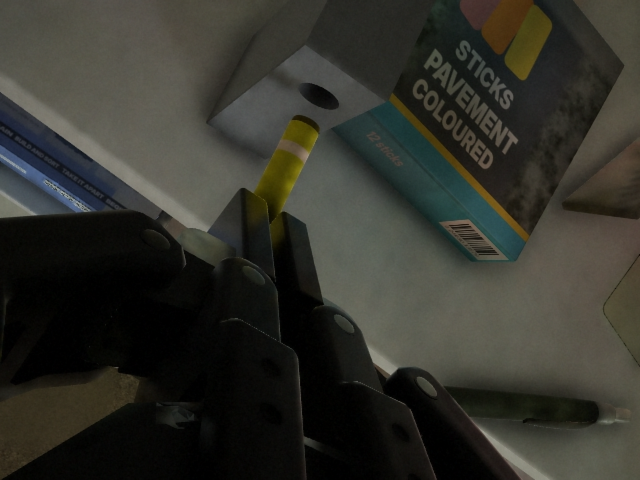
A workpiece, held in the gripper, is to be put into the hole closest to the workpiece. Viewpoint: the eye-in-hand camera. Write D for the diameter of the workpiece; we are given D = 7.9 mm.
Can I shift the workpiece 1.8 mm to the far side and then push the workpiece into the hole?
Not yet. That move goes the wrong way. Shift the workpiece 1.8 mm to the near side. Then guide it straight in.
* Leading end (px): [307, 122]
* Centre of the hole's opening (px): [318, 96]
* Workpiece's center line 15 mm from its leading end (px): [281, 173]
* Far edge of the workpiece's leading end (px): [304, 127]
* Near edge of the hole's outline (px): [323, 87]
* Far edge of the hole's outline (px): [314, 104]
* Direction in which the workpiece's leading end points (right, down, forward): [0.41, -0.88, 0.25]
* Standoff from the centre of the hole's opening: 6.8 mm
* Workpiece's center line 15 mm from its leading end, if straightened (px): [281, 173]
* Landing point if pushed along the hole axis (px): [318, 99]
